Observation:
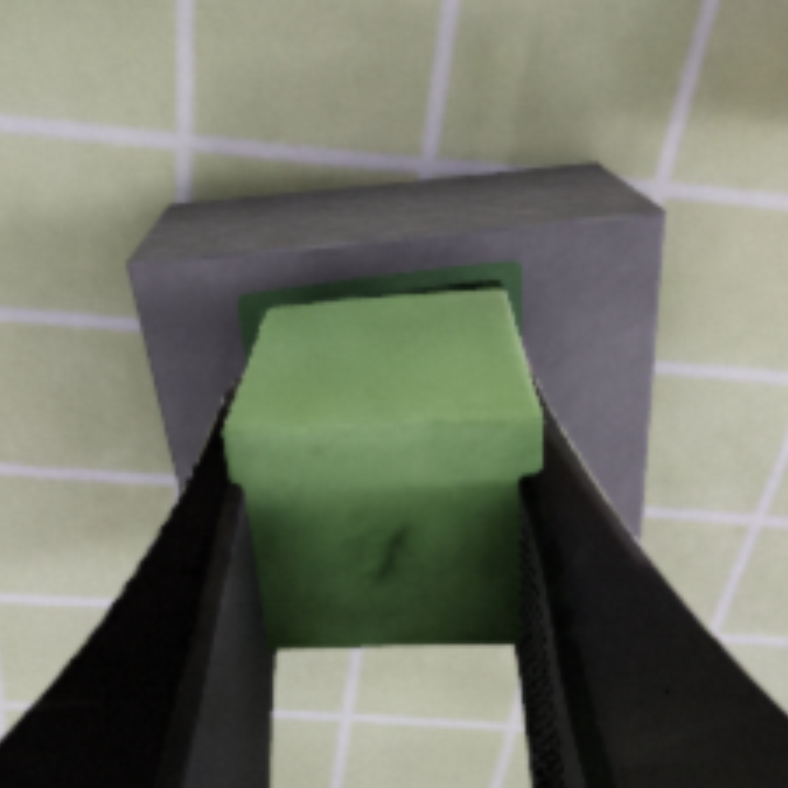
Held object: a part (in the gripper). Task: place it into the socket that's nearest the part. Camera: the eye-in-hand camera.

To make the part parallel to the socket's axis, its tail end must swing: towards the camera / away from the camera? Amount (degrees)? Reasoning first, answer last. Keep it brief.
If it were straight, the part would be seen about 29° from end-on
It's seen about 28° from end-on
Its tail end leans 29 - 28 = 1° towards the camera, so its leading end points away from the camera
=> Away, 1°
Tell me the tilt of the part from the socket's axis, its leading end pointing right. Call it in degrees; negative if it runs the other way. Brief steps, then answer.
Leading end at (390, 400)
30 mm back along its center line: (389, 518)
If it were straight, that would be at (405, 519)
The difference has a component of 16.1 px left
At about 8.3 px/mm, that's 16.1 / 8.3 = 1.9 mm
Its tail end leans asin(1.9 / 30) = 4° that way, so its leading end points right
=> 4
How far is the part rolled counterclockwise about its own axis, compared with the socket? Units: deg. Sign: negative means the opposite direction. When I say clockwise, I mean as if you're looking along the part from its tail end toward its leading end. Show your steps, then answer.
Across its leading end, its midline runs from (276, 405) to (505, 395)
Matched to the socket, that would run from (277, 408) to (505, 393)
So it's rolled about 1° clockwise
=> -1
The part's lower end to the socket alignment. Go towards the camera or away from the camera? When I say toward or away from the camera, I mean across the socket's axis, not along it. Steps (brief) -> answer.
Leading end at (390, 400), socket at (387, 400)
Gap along the axis ≈ 12.0 mm
Pushed straight in, it lands at (386, 366)
Its miss has a component of 33.4 px towards the camera
Scale that way ≈ 5.23 px/mm
Offset = 33.4 / 5.23 = 6.4 mm
=> Away
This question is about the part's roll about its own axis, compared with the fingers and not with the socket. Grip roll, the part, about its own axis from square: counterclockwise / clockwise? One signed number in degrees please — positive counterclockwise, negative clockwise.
-1
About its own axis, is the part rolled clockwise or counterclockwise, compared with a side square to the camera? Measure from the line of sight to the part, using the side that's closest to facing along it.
Counterclockwise
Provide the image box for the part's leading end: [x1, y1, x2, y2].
[263, 288, 506, 498]
